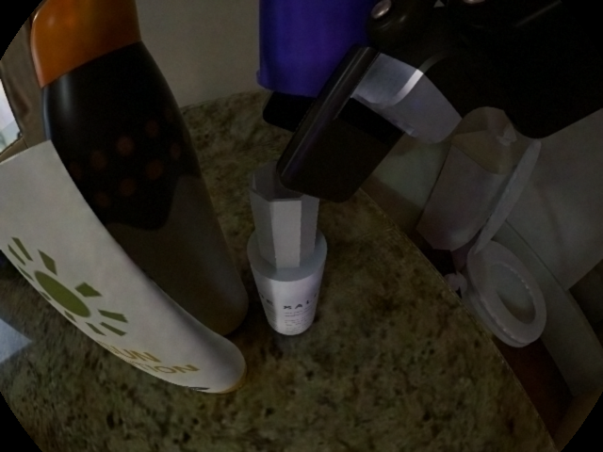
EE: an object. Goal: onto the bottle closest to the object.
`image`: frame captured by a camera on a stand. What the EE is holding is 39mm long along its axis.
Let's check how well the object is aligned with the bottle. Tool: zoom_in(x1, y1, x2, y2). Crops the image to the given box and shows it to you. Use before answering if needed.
zoom_in(150, 0, 480, 330)
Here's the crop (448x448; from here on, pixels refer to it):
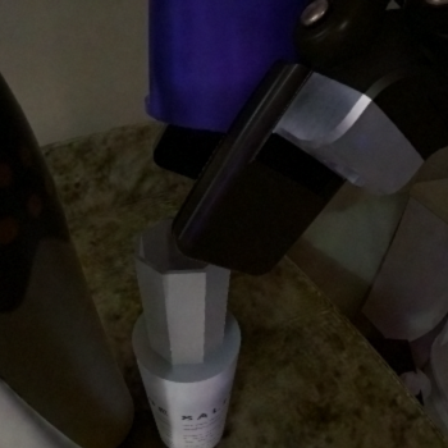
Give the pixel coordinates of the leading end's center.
(230, 108)
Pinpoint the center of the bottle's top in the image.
(182, 241)
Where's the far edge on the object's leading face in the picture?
(226, 93)
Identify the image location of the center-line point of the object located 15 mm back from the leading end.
(235, 40)
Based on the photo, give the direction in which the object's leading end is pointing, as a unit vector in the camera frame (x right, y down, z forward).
[-0.03, 0.65, 0.76]
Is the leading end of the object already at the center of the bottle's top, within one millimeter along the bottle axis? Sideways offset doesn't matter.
no
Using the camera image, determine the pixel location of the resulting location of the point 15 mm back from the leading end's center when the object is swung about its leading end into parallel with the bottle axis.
(234, 40)
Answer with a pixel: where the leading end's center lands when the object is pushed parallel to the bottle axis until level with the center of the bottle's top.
(223, 223)
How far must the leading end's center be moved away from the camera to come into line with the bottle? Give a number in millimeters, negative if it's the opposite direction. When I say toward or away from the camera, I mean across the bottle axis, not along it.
-8.2
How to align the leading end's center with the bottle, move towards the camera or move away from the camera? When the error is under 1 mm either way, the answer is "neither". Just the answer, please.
towards
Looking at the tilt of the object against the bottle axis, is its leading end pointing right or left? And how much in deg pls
1° left
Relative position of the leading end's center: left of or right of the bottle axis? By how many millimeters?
10.0 mm right
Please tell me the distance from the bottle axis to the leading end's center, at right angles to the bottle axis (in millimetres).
13.0
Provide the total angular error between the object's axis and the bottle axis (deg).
1
